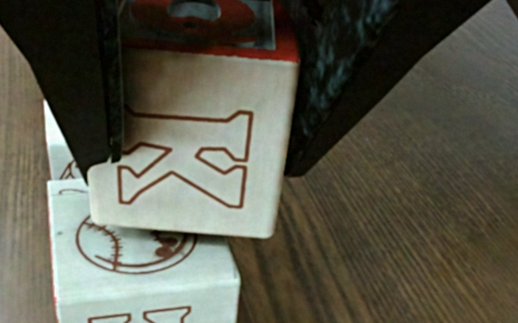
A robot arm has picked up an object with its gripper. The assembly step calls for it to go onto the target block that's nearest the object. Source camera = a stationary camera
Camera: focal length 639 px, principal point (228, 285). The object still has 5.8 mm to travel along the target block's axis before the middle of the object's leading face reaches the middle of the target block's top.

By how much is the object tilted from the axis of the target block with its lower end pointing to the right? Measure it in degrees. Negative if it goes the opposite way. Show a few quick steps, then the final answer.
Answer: Lower end at (189, 183)
20 mm back along its center line: (193, 76)
If it were straight, that would be at (192, 76)
The difference has a component of 1.4 px to the right
At about 6.34 px/mm, that's 1.4 / 6.34 = 0.2 mm
Its back end leans asin(0.2 / 20) = 1° that way, so its lower end points to the left
So: -1

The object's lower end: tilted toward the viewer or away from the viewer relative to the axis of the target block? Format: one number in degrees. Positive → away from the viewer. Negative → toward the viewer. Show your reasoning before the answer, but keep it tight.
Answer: If it were straight, the object would be seen about 57° from end-on
It's seen about 57° from end-on
Its back end leans 57 - 57 = 0°
So: 0

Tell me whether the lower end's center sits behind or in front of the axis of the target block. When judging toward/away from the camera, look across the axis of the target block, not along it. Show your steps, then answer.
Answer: Lower end at (189, 183), target block at (138, 232)
Gap along the axis ≈ 5.8 mm
Pushed straight on, it lands at (188, 210)
Its miss has a component of 22.0 px away from the viewer
Scale that way ≈ 3.32 px/mm
Offset = 22.0 / 3.32 = 6.6 mm
So: behind

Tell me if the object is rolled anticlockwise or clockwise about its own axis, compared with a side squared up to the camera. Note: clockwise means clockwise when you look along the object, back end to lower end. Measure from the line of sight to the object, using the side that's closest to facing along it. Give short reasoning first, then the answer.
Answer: Across its lower end, its midline runs from (105, 176) to (272, 190)
Square to the camera, that would run from (105, 179) to (271, 188)
So it's rolled about 3° clockwise
So: clockwise

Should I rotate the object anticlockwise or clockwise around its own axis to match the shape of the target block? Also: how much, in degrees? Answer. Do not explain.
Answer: anticlockwise, 15 deg
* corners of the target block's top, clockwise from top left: (46, 191), (205, 179), (243, 277), (52, 299)
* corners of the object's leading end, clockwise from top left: (119, 136), (270, 149), (274, 241), (89, 226)
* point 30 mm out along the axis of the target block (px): (132, 66)
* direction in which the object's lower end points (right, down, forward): [-0.08, 0.75, 0.66]
